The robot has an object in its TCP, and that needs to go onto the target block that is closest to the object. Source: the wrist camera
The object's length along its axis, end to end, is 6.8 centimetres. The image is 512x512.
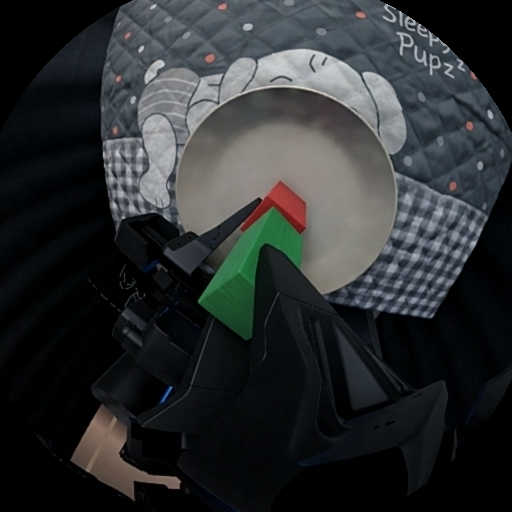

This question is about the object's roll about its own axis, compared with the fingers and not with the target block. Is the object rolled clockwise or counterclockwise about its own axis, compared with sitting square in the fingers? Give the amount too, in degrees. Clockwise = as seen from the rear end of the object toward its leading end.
Clockwise, 6°

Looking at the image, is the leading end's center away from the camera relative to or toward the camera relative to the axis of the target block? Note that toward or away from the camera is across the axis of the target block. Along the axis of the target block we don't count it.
Away

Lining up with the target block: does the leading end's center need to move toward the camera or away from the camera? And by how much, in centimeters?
Toward, 0.31 cm

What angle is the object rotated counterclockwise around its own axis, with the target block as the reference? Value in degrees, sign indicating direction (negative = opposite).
-7

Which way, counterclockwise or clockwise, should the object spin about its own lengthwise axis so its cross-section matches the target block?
Counterclockwise
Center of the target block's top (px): (271, 228)
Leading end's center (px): (273, 234)
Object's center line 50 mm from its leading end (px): (254, 283)
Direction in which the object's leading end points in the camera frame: [0.24, -0.52, 0.82]
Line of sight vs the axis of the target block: 26°
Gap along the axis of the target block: 0.12 cm
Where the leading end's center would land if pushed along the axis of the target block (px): (273, 233)
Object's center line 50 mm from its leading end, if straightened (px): (253, 283)
